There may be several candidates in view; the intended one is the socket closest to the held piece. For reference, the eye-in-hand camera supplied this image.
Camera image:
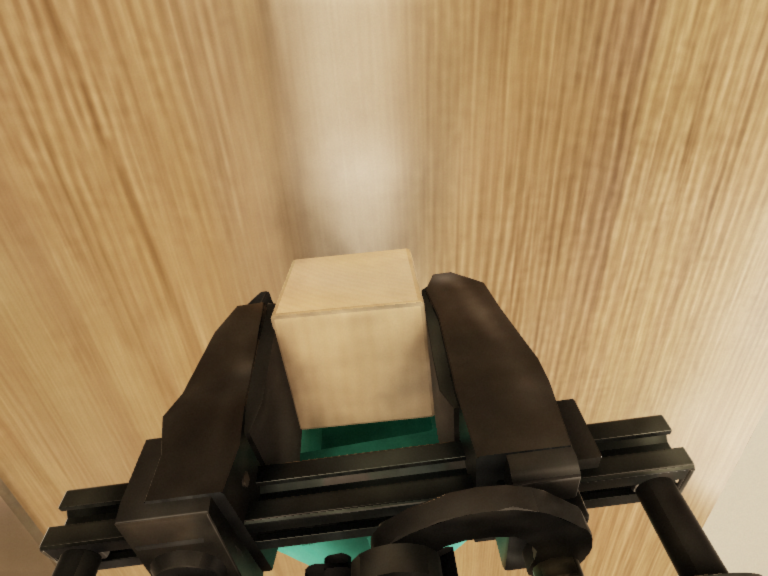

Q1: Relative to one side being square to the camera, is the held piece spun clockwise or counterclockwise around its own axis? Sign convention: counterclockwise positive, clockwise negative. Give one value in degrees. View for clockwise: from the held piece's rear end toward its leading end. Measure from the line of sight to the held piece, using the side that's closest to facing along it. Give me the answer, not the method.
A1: -6
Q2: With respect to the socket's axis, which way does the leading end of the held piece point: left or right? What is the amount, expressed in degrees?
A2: Left, 6 degrees
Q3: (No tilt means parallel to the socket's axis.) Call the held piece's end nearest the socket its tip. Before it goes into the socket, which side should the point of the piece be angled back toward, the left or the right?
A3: It should be angled back toward the right.
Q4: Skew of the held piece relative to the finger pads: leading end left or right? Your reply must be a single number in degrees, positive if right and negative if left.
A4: -1
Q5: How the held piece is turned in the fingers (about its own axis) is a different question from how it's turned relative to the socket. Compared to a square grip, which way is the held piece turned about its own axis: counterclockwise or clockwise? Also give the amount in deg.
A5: Clockwise, 1 degree
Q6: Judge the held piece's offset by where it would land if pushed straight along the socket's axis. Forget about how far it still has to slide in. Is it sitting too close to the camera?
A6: Yes
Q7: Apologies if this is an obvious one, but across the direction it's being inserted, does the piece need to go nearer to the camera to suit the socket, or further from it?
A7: further
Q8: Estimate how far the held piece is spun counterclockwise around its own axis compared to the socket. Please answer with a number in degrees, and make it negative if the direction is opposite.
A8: -1
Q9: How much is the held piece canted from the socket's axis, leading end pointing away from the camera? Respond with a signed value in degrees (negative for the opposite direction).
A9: -6
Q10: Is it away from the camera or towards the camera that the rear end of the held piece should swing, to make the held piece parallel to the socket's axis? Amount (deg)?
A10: Towards, 6 degrees
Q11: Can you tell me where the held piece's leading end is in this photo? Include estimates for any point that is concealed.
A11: [367, 384]
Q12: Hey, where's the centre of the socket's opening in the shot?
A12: [363, 394]
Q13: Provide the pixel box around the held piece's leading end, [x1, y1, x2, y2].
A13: [297, 347, 436, 431]
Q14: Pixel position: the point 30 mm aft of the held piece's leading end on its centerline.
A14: [350, 275]
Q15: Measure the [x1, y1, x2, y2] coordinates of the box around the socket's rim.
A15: [296, 347, 433, 453]
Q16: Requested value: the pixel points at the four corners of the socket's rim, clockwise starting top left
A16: [308, 367], [417, 347], [433, 430], [296, 453]
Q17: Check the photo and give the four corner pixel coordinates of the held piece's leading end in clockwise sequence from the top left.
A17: [313, 358], [423, 347], [436, 418], [297, 431]
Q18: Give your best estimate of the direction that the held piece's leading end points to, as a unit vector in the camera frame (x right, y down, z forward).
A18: [0.11, 0.91, 0.41]
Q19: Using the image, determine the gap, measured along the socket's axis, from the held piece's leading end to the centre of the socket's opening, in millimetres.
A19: 4.3 mm
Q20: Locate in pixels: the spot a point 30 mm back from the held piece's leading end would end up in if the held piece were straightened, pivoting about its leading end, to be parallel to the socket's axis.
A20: [339, 284]
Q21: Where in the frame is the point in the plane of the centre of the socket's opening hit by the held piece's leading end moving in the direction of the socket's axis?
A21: [371, 397]
